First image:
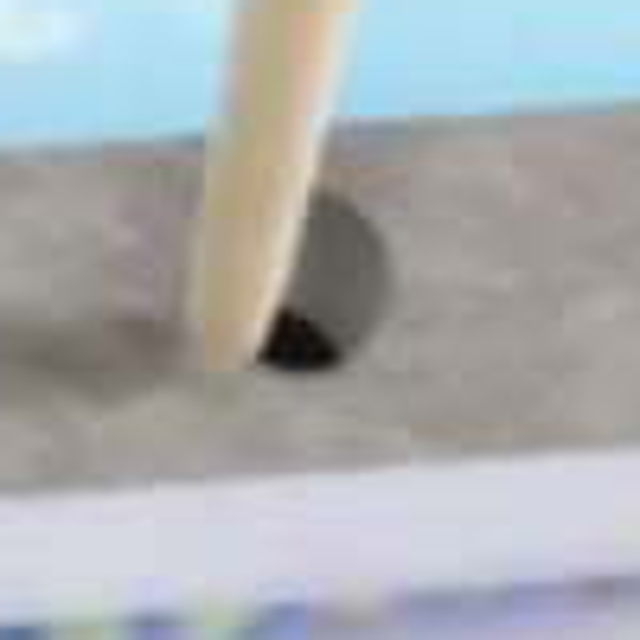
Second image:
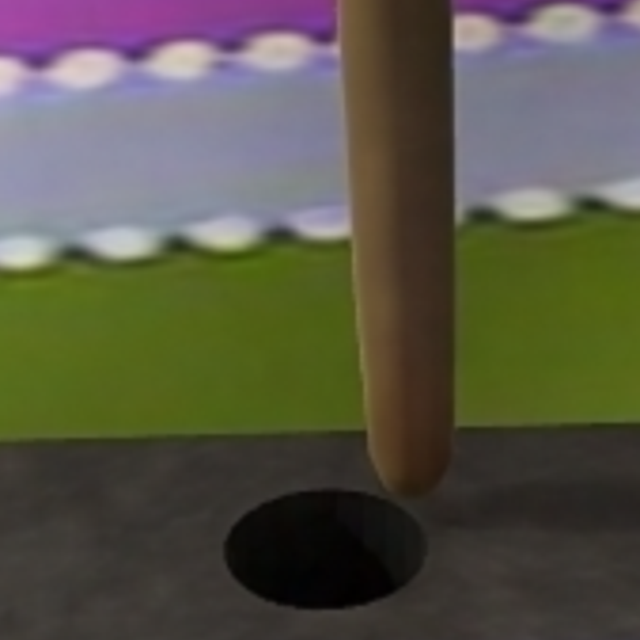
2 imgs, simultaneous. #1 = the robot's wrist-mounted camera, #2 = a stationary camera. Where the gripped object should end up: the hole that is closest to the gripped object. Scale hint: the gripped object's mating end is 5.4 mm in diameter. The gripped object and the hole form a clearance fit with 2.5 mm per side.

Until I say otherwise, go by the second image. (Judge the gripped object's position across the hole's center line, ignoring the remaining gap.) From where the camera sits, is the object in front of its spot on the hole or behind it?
behind
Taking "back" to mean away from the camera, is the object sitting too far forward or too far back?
too far back
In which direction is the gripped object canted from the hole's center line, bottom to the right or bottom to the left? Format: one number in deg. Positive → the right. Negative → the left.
1
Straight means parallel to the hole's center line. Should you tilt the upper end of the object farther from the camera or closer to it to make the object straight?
farther
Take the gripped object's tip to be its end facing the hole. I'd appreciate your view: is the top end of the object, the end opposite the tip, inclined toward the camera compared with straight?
Yes
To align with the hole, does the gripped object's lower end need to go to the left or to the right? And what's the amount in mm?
left, 4.6 mm
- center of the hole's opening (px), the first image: (299, 278)
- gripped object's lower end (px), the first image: (224, 339)
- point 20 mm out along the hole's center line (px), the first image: (326, 198)
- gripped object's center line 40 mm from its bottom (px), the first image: (272, 72)
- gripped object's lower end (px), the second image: (413, 484)
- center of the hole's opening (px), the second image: (325, 548)
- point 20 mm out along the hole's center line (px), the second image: (315, 216)
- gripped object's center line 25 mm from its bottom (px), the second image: (402, 96)
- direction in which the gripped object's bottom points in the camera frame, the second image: [0.11, 0.71, 0.69]
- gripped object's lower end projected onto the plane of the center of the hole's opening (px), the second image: (413, 508)
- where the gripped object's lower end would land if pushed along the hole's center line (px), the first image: (223, 344)
